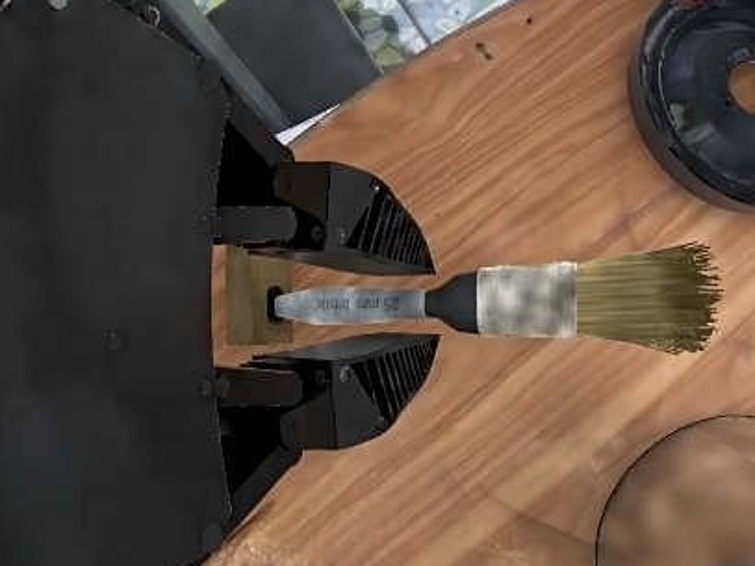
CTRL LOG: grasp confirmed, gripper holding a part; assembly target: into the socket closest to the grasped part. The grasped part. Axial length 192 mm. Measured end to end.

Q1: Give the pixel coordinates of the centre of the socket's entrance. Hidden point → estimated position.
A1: [275, 305]
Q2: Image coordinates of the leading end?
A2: [280, 306]
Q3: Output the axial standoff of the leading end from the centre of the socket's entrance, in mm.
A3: 3 mm
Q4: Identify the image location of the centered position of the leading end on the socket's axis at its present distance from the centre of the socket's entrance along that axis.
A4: [279, 305]
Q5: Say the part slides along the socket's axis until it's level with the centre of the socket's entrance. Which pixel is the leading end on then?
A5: [275, 306]
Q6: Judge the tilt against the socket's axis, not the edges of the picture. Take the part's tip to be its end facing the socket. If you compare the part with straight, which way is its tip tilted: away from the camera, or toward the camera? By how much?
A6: Away from the camera, 6 degrees
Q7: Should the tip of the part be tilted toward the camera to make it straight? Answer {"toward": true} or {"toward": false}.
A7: {"toward": true}
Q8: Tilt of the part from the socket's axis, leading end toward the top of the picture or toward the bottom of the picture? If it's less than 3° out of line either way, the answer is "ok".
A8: ok
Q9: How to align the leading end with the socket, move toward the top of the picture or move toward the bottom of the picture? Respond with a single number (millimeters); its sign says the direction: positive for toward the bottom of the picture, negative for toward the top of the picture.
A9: -1
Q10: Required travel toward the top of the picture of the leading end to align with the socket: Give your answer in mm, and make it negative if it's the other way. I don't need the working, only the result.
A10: 1
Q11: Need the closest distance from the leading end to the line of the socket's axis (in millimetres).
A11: 1 mm
